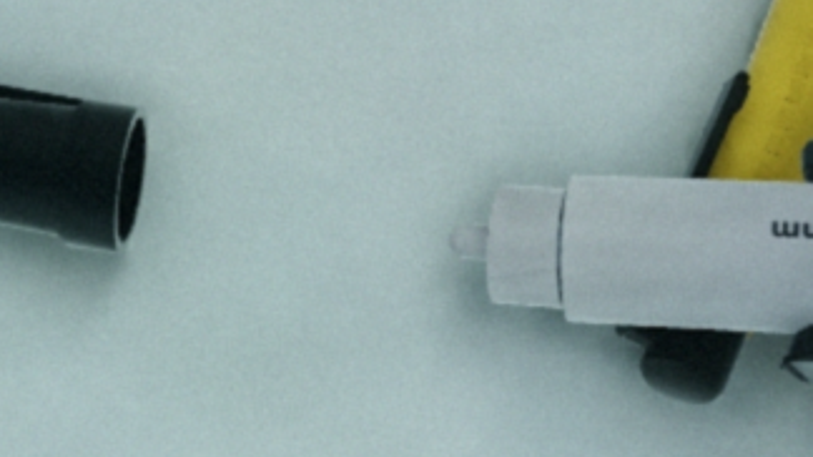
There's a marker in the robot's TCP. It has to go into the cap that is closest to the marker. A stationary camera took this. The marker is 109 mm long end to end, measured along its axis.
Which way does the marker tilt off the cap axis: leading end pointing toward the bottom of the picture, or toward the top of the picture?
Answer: down
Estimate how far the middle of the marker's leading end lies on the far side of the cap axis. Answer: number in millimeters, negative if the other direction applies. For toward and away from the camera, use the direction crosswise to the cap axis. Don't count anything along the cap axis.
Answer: 4.9
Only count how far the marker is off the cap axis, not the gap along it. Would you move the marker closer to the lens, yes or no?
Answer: Yes
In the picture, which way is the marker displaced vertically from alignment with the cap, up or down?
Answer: Down
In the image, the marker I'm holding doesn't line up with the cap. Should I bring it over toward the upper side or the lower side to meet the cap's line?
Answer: upper
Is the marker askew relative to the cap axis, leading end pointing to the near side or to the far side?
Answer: far side
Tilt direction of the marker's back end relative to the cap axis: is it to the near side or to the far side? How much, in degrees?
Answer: near side, 10°
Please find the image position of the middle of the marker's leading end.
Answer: (448, 240)
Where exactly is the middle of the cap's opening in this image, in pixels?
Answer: (131, 179)
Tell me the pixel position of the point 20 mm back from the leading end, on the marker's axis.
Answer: (638, 247)
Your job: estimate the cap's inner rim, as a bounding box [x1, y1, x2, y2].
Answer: [117, 117, 145, 242]
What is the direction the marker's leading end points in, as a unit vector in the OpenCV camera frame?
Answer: [-0.92, -0.02, 0.38]
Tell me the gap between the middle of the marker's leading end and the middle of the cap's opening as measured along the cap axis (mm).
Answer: 34.8 mm
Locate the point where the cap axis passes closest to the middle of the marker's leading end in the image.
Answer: (449, 227)
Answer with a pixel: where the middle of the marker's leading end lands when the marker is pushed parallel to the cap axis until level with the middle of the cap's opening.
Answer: (136, 193)
